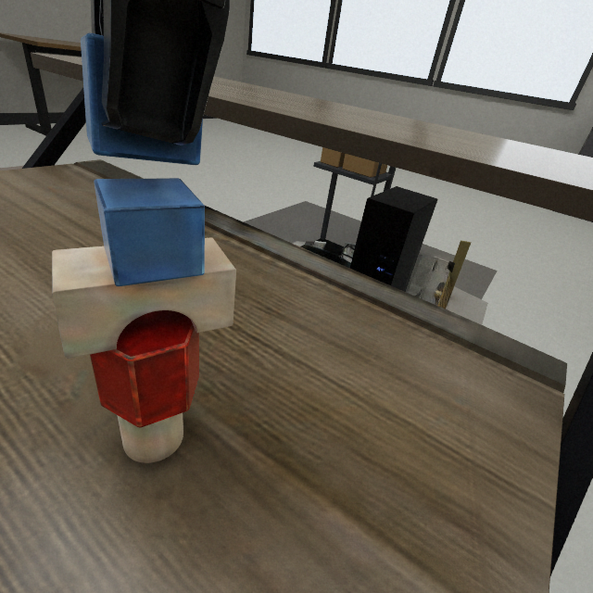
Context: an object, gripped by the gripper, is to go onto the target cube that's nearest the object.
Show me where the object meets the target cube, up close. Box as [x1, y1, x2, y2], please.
[10, 60, 230, 280]
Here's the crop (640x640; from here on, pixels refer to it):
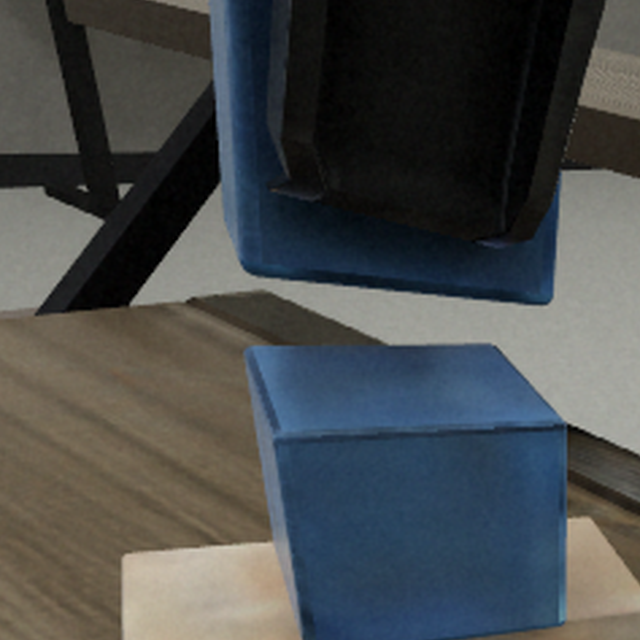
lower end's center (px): (385, 267)
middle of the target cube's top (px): (401, 381)
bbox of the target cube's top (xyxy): [240, 340, 570, 436]
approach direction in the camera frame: [-0.14, 0.83, 0.54]
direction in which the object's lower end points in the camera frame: [-0.19, 0.87, 0.45]
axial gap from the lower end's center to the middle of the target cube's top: 11.2 mm
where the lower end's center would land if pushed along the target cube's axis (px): (394, 365)

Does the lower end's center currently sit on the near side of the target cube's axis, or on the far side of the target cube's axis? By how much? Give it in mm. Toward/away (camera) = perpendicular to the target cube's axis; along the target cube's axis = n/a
5.7 mm to the far side

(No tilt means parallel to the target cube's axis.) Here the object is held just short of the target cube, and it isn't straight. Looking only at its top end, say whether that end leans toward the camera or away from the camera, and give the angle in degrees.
Away from the camera, 4°

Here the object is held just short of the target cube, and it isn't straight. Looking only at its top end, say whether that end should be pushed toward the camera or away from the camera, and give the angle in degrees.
Toward the camera, 4°

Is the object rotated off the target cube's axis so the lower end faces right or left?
left

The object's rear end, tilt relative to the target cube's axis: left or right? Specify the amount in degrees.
5 deg right

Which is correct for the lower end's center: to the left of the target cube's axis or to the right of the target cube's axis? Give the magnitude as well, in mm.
0.6 mm left

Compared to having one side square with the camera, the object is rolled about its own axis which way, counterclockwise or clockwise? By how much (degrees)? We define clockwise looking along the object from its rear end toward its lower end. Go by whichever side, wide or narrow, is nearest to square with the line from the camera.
8 deg counterclockwise

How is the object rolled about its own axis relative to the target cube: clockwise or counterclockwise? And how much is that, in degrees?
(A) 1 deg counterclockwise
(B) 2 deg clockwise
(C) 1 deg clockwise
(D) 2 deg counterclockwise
B
